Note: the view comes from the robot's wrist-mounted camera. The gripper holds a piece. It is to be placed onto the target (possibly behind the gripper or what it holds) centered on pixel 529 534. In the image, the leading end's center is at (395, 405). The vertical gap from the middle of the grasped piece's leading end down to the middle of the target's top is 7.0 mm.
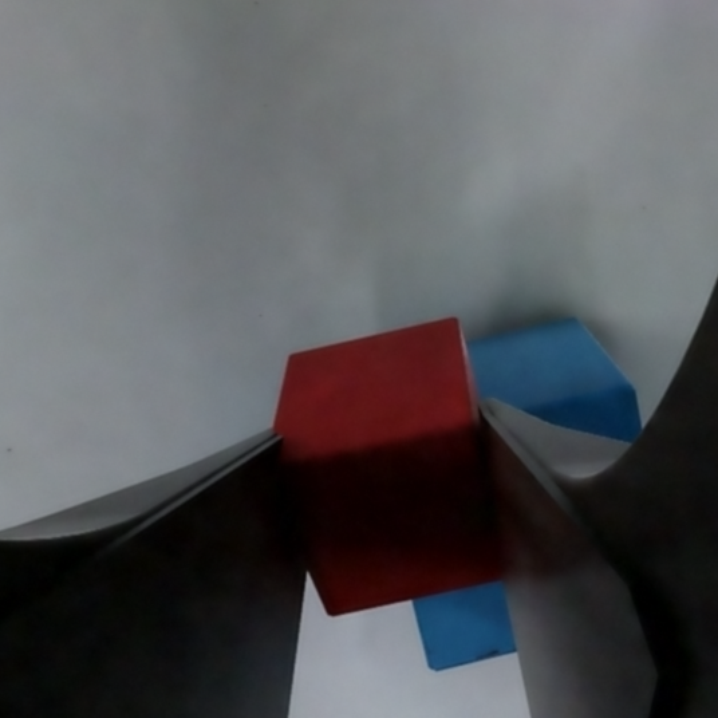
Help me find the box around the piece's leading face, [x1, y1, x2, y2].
[286, 313, 494, 487]
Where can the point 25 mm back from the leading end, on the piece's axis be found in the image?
(394, 510)
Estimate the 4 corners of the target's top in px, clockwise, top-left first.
(370, 445), (636, 384), (676, 617), (429, 676)
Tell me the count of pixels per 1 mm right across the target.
5.3
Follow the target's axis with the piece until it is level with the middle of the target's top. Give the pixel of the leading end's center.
(395, 391)
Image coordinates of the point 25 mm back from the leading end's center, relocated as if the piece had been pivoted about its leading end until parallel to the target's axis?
(394, 470)
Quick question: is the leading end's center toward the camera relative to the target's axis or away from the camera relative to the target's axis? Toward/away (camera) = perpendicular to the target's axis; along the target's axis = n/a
Toward
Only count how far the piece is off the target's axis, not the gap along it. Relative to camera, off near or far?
Near
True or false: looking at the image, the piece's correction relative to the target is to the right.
True
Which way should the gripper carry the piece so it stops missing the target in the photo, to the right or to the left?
It should carry it to the right.
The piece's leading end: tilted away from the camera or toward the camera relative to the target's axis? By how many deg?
Toward, 15 degrees
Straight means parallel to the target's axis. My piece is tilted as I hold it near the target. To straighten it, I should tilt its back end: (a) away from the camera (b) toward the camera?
b
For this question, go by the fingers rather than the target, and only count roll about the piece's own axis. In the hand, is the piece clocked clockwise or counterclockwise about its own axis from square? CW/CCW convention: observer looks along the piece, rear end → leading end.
Counterclockwise
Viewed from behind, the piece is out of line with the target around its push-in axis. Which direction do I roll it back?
Clockwise
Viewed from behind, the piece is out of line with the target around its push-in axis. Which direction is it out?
Counterclockwise
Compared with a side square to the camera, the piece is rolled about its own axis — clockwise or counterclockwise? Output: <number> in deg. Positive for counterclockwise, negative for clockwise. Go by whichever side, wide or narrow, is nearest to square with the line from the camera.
15
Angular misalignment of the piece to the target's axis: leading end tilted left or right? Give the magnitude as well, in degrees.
Right, 3 degrees
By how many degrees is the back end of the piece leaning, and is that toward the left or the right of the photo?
3°, toward the left.
